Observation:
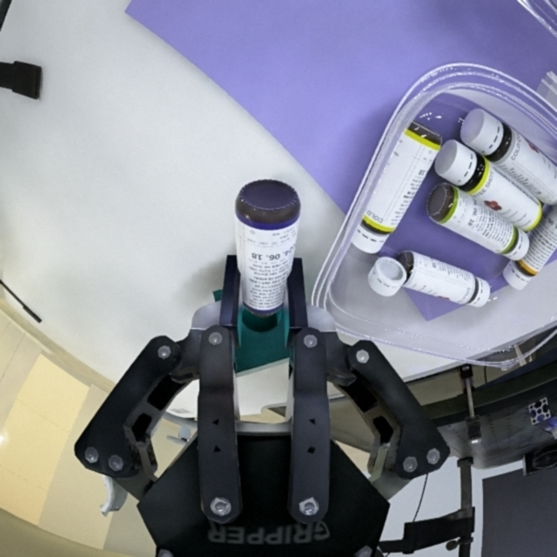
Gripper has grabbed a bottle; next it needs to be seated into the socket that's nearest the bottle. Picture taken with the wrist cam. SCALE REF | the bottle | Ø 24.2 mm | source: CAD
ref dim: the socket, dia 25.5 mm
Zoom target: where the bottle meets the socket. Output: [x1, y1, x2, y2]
[170, 130, 380, 340]
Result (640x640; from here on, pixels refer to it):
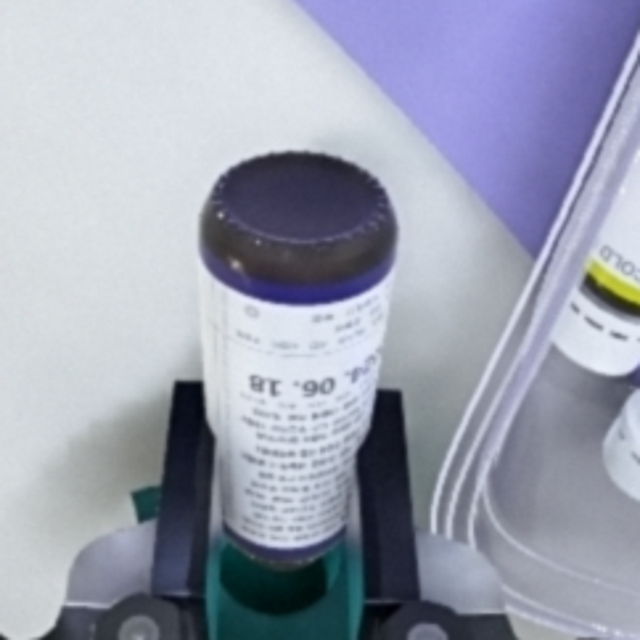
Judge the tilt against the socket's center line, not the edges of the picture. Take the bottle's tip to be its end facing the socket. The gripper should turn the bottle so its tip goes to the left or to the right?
So the tip goes to the left.
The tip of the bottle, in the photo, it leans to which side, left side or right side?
right
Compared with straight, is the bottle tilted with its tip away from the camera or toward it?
It's tilted with its tip toward the camera.
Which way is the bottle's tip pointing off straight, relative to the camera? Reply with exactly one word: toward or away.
toward
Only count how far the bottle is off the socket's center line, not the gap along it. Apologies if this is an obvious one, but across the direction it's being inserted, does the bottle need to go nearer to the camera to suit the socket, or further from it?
further
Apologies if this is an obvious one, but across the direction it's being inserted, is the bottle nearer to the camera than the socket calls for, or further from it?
nearer
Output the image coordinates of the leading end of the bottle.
x=282, y=532
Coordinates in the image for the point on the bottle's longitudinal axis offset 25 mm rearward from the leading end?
x=287, y=442
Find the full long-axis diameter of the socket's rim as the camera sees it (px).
128
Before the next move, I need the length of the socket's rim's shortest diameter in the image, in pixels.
121
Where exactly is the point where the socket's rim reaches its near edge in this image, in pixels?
x=263, y=613
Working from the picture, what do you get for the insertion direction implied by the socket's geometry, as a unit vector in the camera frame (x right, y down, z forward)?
[-0.12, 0.40, 0.91]
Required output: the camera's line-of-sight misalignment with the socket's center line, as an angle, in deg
17
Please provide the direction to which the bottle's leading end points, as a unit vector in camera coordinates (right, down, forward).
[-0.07, 0.63, 0.77]
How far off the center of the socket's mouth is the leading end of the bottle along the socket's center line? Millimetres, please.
19.1 mm
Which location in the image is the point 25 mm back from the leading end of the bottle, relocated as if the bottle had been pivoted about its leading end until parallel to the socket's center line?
x=294, y=480
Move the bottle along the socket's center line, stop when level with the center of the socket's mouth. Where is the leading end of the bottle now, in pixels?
x=276, y=562
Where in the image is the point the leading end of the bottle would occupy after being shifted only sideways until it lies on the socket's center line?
x=282, y=521
